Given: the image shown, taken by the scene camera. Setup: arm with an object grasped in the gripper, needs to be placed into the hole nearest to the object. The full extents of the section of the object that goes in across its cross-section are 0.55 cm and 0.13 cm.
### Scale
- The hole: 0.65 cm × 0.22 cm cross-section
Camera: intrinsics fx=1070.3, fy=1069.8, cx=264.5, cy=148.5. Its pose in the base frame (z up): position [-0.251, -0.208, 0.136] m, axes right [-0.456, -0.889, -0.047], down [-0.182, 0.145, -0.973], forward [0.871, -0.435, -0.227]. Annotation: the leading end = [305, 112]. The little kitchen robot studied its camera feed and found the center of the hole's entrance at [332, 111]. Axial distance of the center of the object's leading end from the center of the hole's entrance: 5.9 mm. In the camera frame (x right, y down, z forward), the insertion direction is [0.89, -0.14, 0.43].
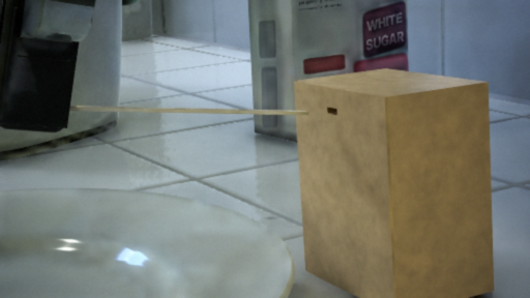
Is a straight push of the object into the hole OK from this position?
No. Swing the object's rear end 7.7 deg down in the image and 9.1 deg away from the camera, pivoting on its leading end. Shift the object 1 mm down in the image and 9 mm toward the camera. Then guide it straight in.
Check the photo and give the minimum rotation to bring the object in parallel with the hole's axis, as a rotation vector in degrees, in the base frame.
[-10, 0, -7]
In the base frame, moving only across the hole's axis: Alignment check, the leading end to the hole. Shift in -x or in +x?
-x
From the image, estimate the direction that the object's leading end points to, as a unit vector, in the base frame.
[0.12, -0.98, -0.17]
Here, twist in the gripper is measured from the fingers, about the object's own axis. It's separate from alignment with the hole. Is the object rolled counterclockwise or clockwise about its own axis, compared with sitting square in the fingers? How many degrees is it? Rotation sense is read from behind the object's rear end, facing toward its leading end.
Unclear from this view: somewhere between 21.0 deg clockwise and 10.0 deg counterclockwise. I'd look again from closer, or from another side.
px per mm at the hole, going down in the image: 2.9
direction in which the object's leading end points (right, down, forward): [0.82, 0.00, 0.57]
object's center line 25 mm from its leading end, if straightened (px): [240, 122]
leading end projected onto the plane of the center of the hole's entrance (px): [319, 110]
